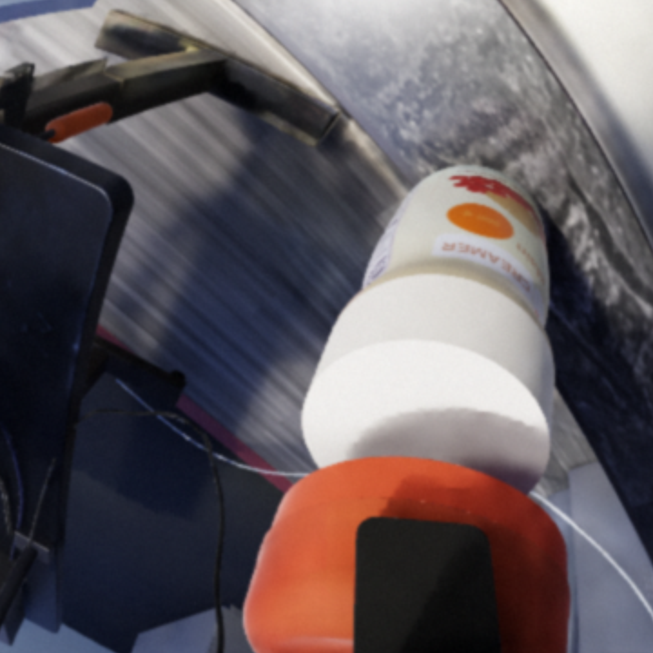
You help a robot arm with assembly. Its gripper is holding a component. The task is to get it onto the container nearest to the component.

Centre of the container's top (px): (423, 446)
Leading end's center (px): (419, 553)
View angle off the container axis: 44°
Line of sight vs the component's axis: 60°
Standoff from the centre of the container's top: 25.4 mm
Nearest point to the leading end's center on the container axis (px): (407, 523)
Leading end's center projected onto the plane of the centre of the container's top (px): (432, 478)
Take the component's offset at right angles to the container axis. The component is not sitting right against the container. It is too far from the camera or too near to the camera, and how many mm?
Too far from the camera, by 11.2 mm.
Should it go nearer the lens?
Yes
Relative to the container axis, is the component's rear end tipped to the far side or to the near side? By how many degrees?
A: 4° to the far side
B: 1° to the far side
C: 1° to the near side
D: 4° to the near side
A
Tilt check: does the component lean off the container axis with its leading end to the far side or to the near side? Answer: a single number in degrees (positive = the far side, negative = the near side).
-4
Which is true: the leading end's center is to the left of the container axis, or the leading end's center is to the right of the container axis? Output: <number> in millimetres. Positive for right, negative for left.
4.1
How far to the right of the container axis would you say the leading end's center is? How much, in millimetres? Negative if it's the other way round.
4.1
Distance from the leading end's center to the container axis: 11.9 mm
